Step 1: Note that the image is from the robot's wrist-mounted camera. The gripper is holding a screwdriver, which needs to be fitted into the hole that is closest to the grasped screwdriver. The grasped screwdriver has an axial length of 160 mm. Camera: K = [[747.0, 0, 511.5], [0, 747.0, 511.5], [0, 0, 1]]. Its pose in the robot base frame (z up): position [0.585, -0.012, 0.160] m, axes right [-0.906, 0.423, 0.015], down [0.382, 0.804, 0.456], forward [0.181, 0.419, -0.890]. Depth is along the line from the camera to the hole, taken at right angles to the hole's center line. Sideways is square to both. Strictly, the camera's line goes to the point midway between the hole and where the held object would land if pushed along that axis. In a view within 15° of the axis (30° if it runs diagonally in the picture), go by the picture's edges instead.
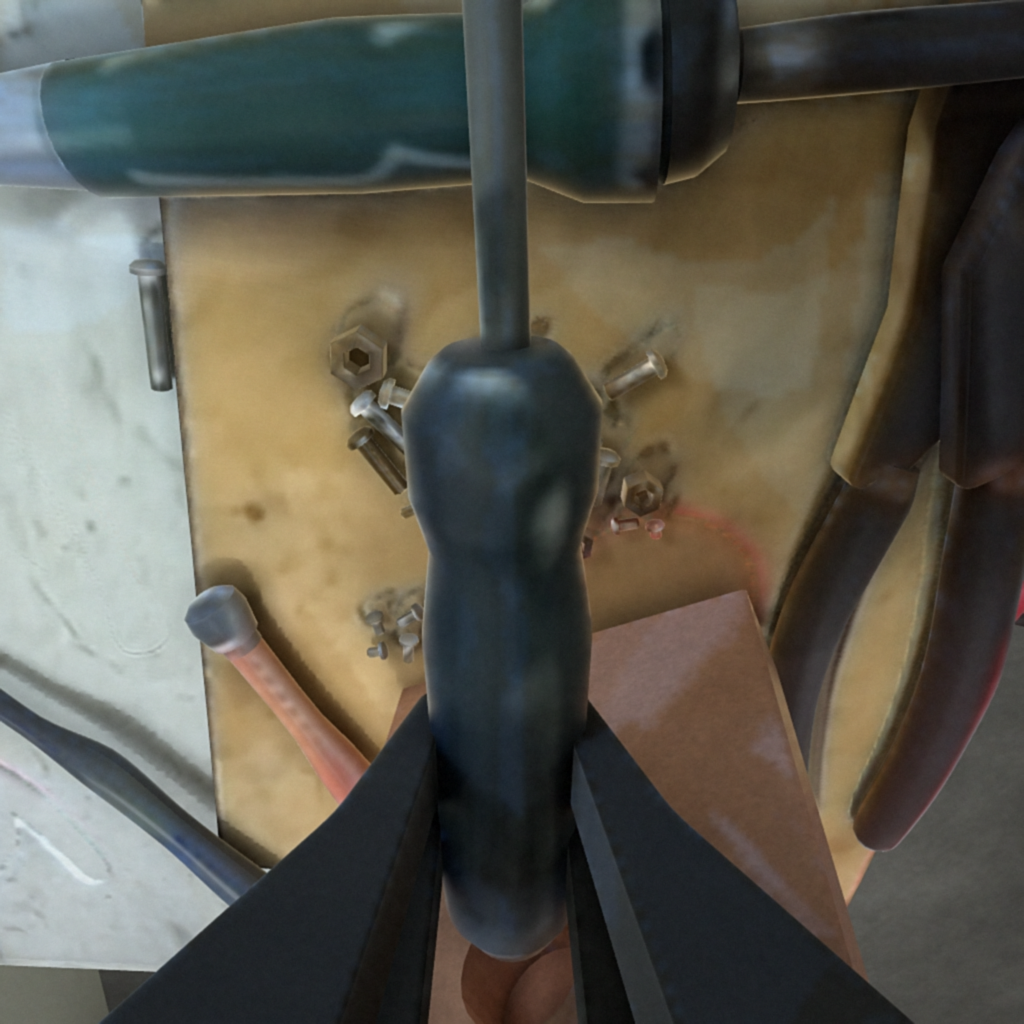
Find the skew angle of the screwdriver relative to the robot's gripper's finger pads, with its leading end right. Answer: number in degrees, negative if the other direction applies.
1
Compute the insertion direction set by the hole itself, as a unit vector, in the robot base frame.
[0.00, 1.00, 0.00]
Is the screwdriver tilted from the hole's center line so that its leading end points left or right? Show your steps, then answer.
Leading end at (512, 918)
50 mm back along its center line: (507, 642)
If it were straight, that would be at (338, 680)
The difference has a component of 152.2 px right
At about 8.45 px/mm, that's 152.2 / 8.45 = 18.0 mm
Its back end leans asin(18.0 / 50) = 21° that way, so its leading end points left
=> left
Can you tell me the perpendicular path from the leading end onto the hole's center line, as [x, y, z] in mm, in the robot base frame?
[3.4, 0.0, -0.2]
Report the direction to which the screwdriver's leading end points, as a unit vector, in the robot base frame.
[0.41, 0.91, 0.02]
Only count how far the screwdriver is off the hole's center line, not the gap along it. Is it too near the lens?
Yes
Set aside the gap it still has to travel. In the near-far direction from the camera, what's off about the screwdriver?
It's too near the camera.
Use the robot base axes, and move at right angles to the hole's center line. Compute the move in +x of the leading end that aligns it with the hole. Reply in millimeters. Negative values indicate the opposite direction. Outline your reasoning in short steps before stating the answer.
Move right ≈ -2.8 mm, along [-0.85, 0.00, -0.53]
Move away from the camera ≈ 2.0 mm, along [0.53, 0.00, -0.85]
x: -2.8 × -0.85 + 2.0 × 0.53 = 3.4 mm
=> 3.4
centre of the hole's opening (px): (520, 961)
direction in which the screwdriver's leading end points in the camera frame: [0.01, 0.90, 0.44]
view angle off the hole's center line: 39°
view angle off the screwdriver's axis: 36°
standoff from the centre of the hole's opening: 10.2 mm
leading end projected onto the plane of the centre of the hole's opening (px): (540, 956)
